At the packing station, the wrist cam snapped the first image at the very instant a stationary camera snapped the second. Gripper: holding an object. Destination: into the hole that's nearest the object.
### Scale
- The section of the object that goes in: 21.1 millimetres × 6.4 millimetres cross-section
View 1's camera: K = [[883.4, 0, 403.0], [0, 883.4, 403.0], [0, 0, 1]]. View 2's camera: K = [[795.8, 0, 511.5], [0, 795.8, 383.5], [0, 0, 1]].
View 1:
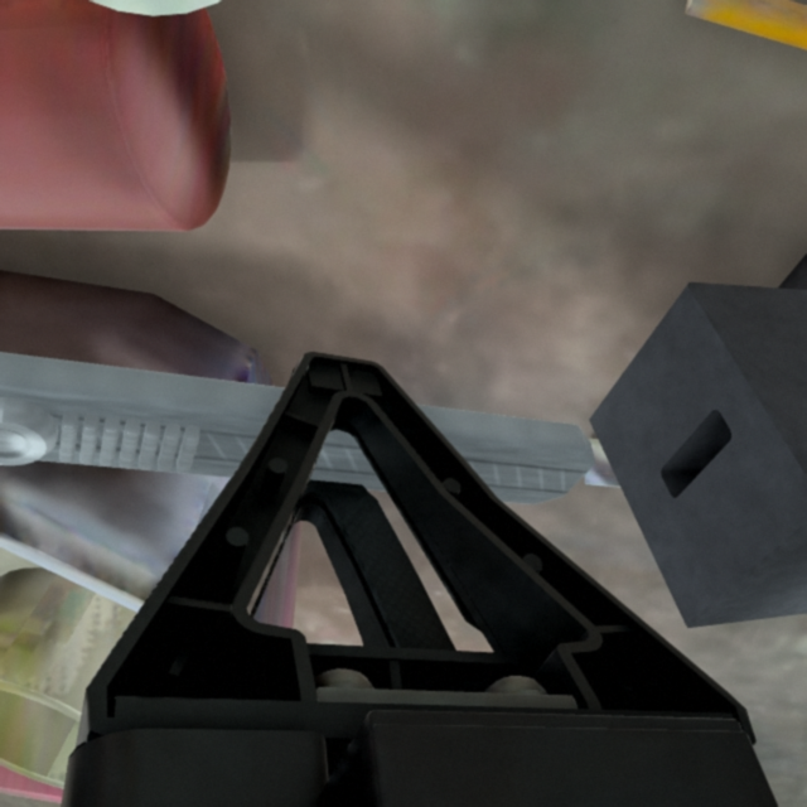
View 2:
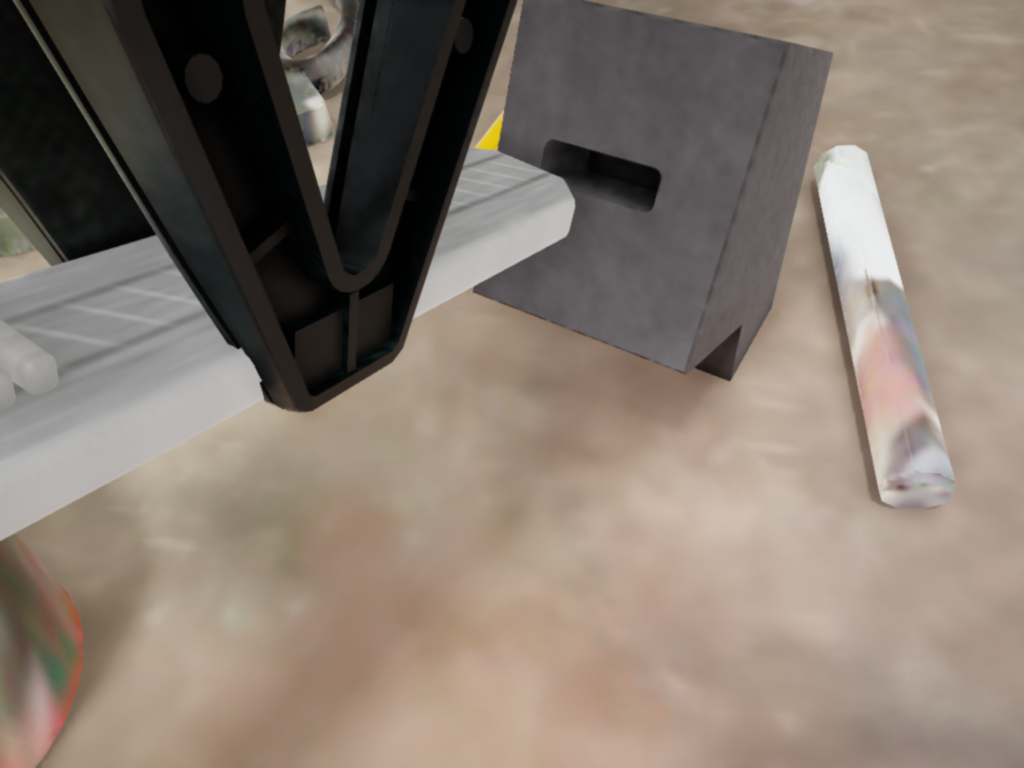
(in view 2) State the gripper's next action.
Swing the object's back end 6° toward the top of the picture and 5° nearer to the camera, pivoting on its leading end. Twist it 5° anticlockwise, as seen from its back end. Move the object 0.0009 m toward the bottom of the picture and 0.0018 m further from the camera. Then slide it straight in.
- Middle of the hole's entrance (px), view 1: (694, 455)
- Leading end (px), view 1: (577, 468)
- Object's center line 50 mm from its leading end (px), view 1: (325, 440)
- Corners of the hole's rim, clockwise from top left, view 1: (716, 406), (734, 436), (673, 500), (658, 471)
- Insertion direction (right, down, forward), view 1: [0.92, 0.00, 0.39]
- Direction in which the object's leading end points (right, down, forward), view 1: [0.93, 0.12, 0.34]
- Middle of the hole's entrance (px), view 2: (597, 175)
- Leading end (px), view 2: (527, 183)
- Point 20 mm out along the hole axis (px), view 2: (543, 186)
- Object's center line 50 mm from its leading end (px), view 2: (249, 294)
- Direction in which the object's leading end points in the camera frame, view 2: [0.54, -0.40, 0.74]
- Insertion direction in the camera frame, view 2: [0.50, -0.30, 0.81]
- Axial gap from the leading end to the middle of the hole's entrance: 0.0281 m
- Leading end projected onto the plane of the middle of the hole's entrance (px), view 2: (606, 168)
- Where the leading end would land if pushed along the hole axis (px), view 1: (694, 464)

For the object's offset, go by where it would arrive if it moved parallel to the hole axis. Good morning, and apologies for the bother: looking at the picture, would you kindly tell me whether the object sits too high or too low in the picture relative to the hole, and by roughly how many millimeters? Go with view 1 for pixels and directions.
Too low, by 2.0 mm

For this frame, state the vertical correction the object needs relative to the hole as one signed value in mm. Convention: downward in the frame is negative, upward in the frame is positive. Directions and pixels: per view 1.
+2.0 mm

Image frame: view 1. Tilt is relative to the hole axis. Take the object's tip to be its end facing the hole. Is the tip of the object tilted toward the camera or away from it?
toward
